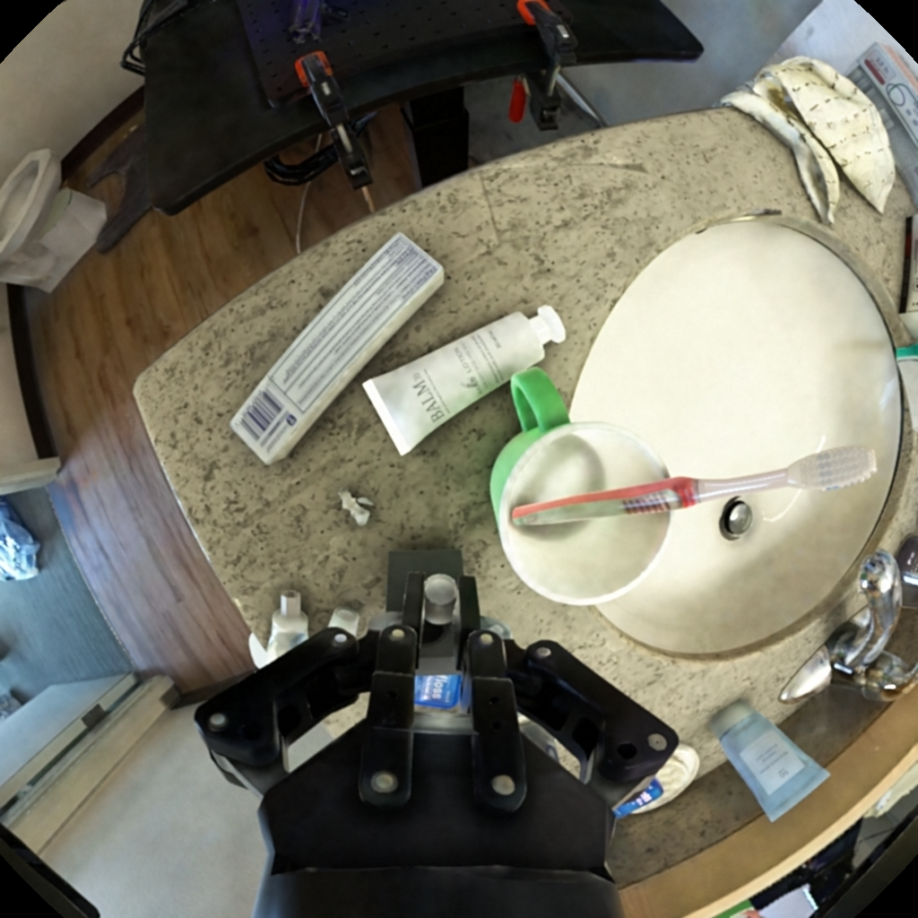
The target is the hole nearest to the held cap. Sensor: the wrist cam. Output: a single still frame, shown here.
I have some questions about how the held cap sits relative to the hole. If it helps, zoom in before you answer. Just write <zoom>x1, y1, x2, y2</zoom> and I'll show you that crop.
<zoom>370, 530, 510, 670</zoom>
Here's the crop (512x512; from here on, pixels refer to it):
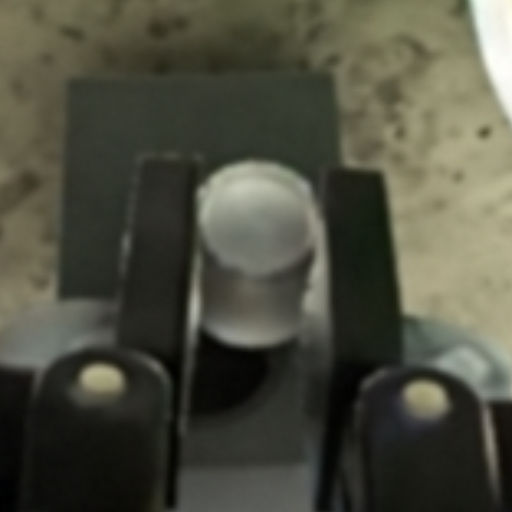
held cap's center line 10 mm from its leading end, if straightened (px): (251, 237)
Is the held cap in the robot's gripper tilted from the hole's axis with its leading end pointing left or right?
left
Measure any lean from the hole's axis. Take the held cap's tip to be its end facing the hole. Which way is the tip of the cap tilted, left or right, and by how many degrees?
Left, 2.6 degrees
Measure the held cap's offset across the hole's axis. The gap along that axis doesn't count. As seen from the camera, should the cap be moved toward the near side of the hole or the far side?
far
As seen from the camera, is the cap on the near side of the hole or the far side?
near
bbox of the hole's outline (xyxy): [116, 284, 272, 416]
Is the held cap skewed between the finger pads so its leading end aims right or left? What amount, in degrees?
1.1 deg right
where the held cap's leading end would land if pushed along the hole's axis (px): (252, 356)
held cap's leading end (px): (252, 282)
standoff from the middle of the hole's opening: 18.6 mm
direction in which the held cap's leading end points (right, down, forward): [-0.09, 0.69, 0.72]
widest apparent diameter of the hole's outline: 156 px
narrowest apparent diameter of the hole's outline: 132 px
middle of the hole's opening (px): (195, 348)
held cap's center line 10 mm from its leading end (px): (256, 248)
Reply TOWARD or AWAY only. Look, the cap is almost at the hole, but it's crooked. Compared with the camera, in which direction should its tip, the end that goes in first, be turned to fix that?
TOWARD
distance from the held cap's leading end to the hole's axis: 7.6 mm
